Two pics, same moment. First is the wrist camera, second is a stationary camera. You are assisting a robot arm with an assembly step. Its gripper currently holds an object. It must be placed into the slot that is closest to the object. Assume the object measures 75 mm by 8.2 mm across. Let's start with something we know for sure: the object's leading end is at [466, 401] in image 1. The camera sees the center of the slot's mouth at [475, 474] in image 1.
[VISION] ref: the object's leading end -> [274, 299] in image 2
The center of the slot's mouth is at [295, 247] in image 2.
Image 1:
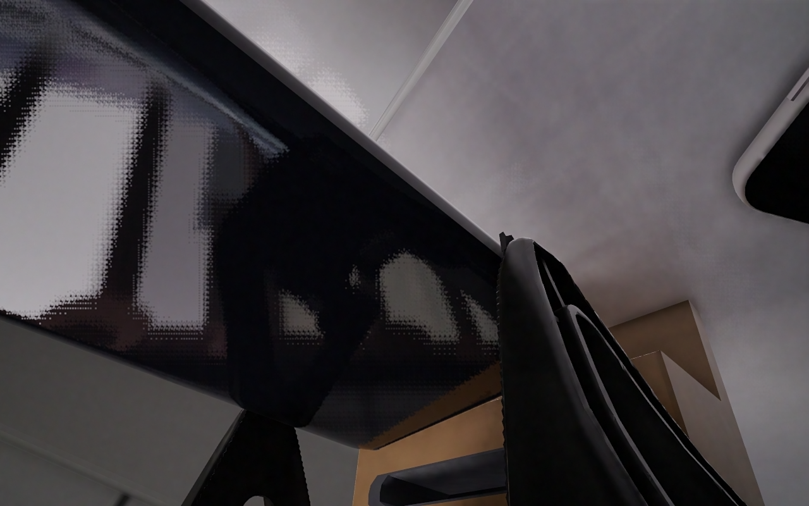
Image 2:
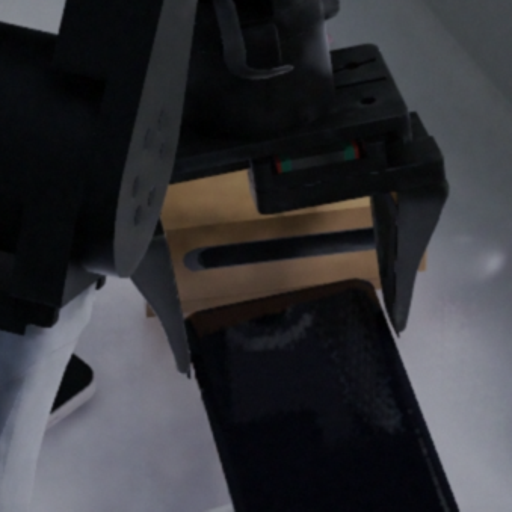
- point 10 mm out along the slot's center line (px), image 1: [449, 465]
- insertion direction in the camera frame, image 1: [0.72, 0.48, 0.50]
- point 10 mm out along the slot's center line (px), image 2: [300, 261]
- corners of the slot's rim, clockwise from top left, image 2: [197, 249], [392, 225], [391, 246], [197, 269]
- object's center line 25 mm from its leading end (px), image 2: [287, 336]
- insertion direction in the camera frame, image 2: [-0.16, -0.52, 0.84]
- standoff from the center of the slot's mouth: 16.6 mm
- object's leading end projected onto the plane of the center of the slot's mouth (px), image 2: [266, 275]
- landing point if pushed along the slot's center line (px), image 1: [508, 421]
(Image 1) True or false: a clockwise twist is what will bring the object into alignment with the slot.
True
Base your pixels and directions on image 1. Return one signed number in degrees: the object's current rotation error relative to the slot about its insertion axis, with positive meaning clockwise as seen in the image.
-6
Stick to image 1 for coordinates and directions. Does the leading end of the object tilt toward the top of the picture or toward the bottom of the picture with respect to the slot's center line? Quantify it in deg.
down, 1°
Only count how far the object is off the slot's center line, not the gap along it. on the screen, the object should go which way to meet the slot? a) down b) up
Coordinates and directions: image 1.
a
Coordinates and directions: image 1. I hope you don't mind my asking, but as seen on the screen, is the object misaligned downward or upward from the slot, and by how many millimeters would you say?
Upward, 15.2 mm
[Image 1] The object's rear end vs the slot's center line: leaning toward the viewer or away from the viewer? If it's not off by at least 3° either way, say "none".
none
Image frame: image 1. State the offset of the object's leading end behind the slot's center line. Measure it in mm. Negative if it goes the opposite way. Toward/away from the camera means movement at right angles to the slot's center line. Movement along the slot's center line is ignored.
-5.0
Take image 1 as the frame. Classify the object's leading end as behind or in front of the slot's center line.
in front
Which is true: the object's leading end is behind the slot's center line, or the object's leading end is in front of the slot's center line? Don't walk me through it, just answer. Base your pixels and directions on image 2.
behind
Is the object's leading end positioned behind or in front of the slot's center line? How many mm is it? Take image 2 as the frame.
behind, 7.7 mm
